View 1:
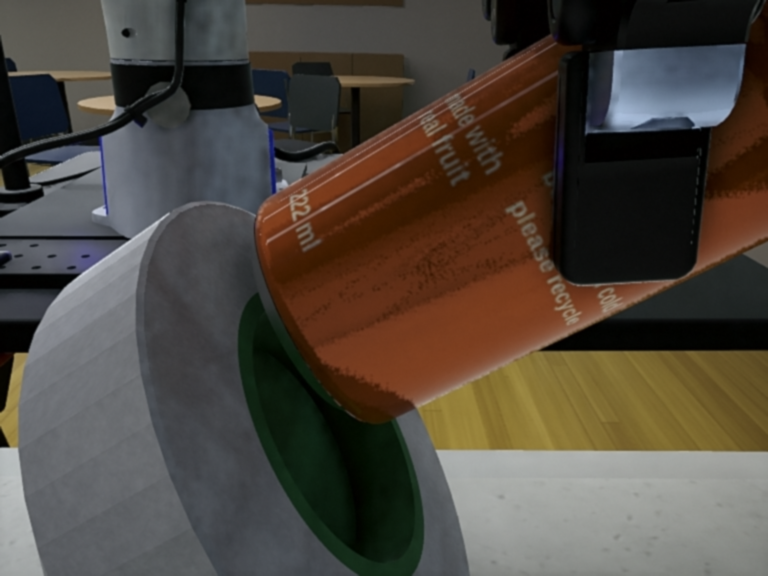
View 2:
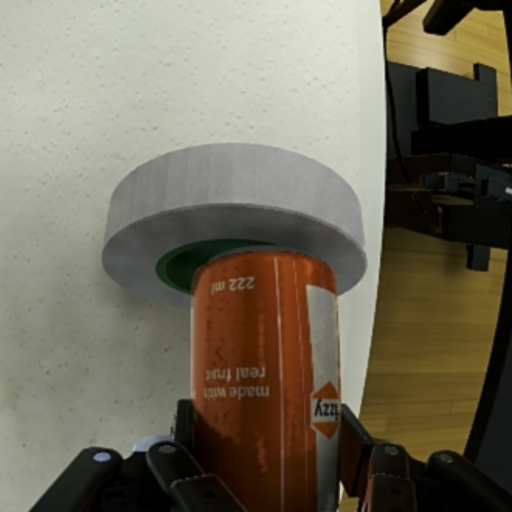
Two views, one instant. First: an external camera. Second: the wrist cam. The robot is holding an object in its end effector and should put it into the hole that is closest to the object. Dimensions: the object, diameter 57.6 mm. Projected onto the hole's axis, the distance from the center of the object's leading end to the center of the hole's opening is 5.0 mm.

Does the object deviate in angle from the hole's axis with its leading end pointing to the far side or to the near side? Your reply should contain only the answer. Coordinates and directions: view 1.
near side
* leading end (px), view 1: (309, 319)
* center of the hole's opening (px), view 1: (342, 423)
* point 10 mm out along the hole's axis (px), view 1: (378, 404)
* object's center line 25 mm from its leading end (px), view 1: (403, 270)
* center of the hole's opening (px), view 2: (234, 274)
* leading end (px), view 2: (263, 266)
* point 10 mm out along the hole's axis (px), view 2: (233, 295)
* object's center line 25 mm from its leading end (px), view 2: (265, 326)
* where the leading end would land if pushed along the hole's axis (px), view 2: (263, 255)
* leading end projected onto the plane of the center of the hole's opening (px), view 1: (292, 330)
